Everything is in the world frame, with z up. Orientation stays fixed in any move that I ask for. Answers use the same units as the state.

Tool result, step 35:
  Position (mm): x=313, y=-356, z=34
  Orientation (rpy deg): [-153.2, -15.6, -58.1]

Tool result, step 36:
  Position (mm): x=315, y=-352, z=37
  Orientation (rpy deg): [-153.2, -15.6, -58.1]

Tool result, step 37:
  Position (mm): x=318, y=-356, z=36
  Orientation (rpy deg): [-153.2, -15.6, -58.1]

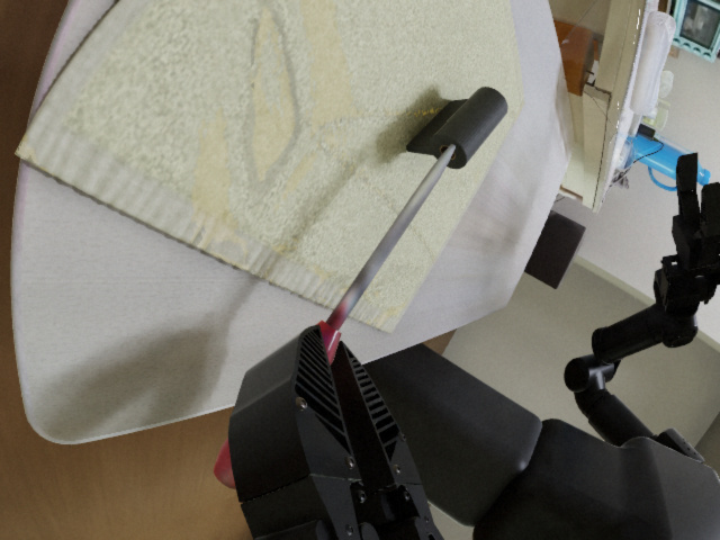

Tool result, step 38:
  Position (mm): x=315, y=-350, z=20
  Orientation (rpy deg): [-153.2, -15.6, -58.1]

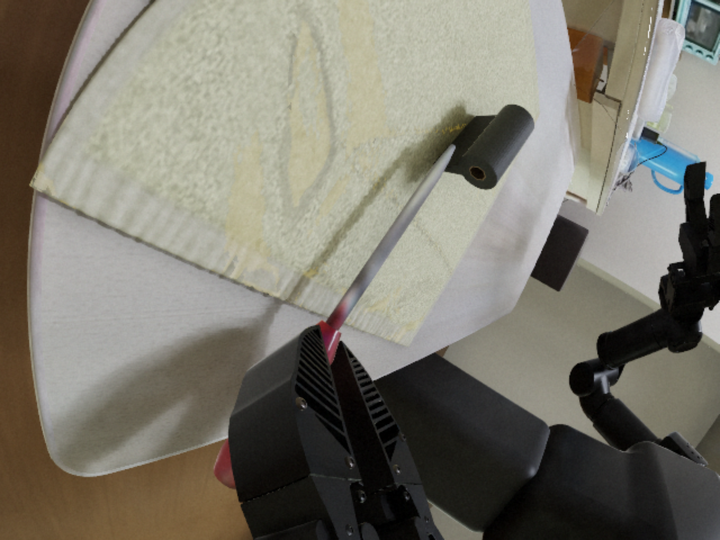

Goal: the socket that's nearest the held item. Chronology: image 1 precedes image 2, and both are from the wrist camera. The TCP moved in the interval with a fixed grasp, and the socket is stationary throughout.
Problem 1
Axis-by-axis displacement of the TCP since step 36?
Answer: x=0, y=2, z=-17

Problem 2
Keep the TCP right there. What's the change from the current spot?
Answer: x=0, y=0, z=0
